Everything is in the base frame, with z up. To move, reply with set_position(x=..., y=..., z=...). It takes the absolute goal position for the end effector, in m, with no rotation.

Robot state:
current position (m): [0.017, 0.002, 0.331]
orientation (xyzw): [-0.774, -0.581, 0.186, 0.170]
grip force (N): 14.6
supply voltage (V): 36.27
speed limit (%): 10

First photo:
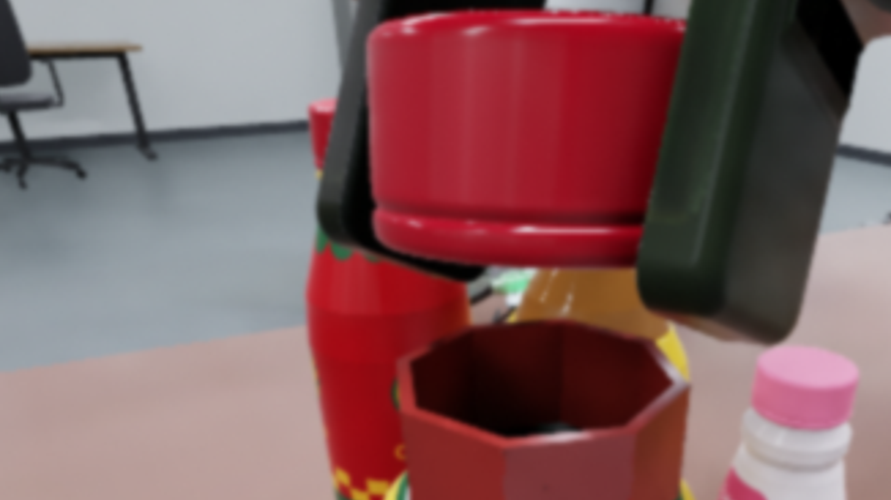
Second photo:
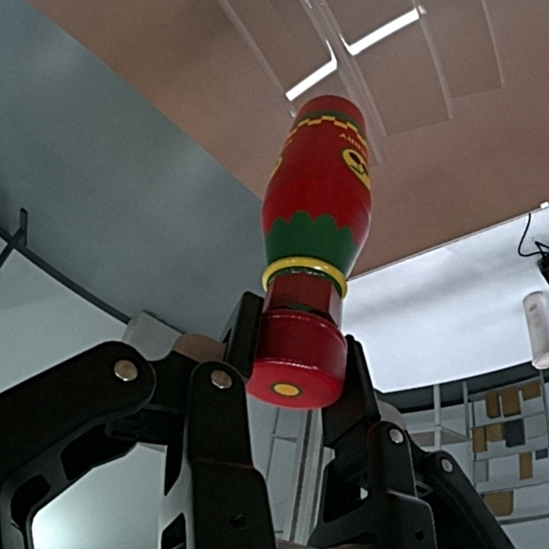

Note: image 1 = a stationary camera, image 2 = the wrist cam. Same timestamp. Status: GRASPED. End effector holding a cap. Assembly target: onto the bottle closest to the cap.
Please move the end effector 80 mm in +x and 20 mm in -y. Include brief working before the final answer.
Now at [0.017, 0.002, 0.331]
Move by [0.080, -0.020, 0.000]
x: 0.017 + 0.080 = 0.097
y: 0.002 - 0.020 = -0.018
z: 0.331 + 0.000 = 0.331
Answer: set_position(x=0.097, y=-0.018, z=0.331)
